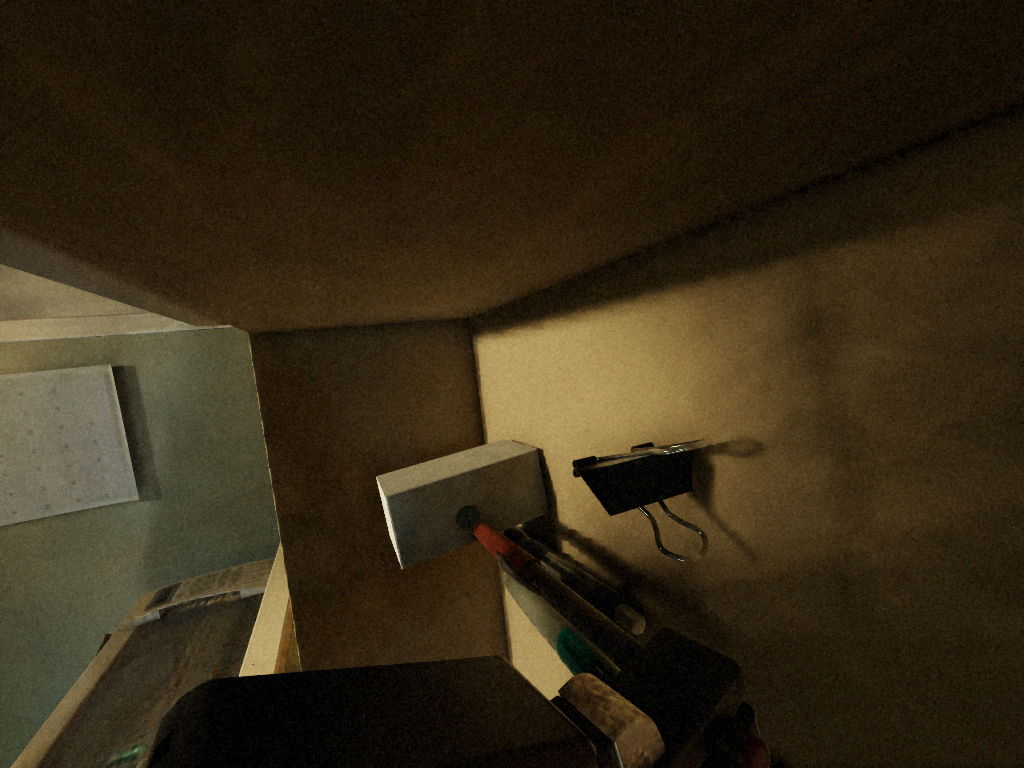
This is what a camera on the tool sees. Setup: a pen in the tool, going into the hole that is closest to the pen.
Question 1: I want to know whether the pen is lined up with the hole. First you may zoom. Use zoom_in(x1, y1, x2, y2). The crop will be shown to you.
zoom_in(420, 470, 520, 570)
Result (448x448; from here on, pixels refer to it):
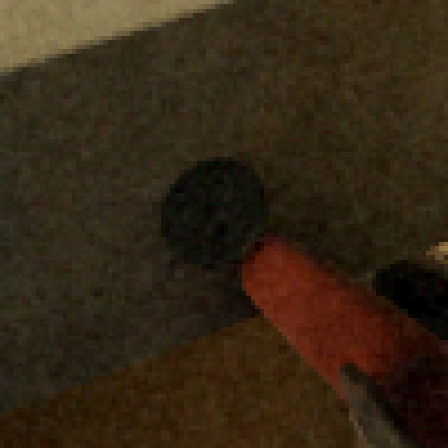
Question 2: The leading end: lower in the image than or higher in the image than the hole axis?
Lower
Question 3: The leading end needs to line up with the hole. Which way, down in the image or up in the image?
Up
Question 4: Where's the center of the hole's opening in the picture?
[214, 214]
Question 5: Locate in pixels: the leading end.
[269, 266]
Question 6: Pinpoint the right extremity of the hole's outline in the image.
[267, 207]
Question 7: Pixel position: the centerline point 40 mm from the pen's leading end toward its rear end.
[422, 394]
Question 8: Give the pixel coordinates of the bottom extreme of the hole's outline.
[214, 270]
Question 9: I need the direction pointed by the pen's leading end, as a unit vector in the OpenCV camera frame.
[-0.44, 0.00, 0.90]
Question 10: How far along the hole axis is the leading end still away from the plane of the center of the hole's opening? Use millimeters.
2 mm
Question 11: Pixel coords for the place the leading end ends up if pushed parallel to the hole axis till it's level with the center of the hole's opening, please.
[264, 261]
